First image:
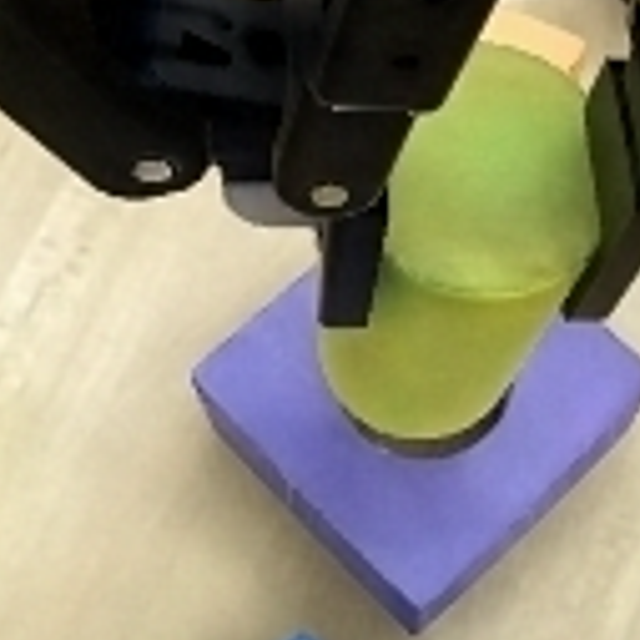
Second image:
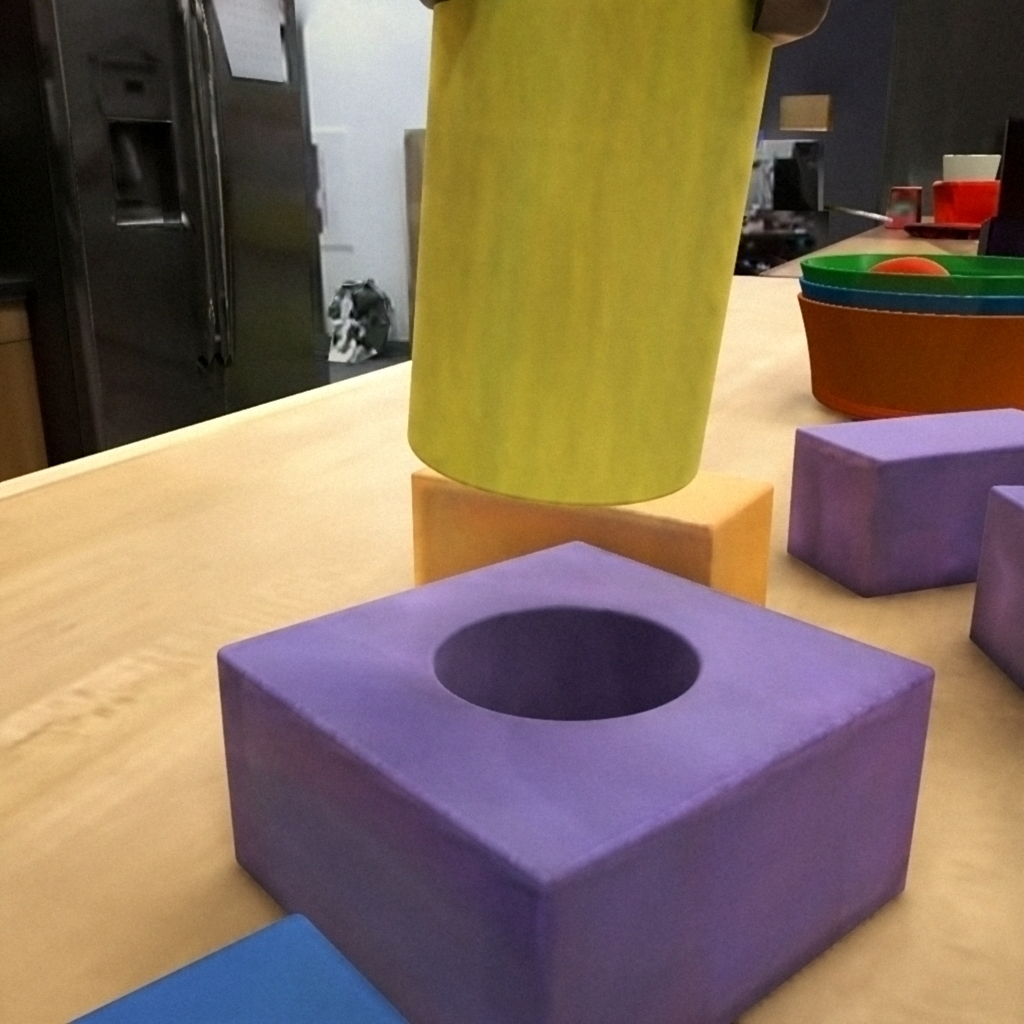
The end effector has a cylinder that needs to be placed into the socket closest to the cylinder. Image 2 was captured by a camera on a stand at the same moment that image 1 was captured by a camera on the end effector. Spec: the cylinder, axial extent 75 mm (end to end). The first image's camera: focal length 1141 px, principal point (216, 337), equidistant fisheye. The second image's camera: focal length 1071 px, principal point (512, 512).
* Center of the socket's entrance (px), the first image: (424, 374)
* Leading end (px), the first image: (417, 343)
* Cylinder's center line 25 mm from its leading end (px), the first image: (434, 297)
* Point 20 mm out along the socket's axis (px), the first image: (426, 337)
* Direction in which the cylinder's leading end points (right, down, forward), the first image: [0.05, 0.32, 0.95]
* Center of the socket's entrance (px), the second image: (565, 656)
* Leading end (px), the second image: (552, 450)
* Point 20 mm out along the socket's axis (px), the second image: (567, 527)
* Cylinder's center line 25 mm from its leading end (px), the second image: (575, 259)
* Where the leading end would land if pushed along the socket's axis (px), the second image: (550, 677)
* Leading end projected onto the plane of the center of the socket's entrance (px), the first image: (415, 403)
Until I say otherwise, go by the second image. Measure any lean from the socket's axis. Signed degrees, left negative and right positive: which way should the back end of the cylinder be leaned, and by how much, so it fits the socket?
-6°
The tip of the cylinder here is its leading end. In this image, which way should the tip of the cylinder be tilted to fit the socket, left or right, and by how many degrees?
Right, 6 degrees
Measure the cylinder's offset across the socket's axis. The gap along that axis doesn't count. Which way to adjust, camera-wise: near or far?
Far.
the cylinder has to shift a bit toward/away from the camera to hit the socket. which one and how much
away, 7 mm
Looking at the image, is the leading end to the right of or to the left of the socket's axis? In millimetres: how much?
Left, 2 mm
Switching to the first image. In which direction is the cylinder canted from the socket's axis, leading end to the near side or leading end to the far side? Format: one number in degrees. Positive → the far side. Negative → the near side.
5
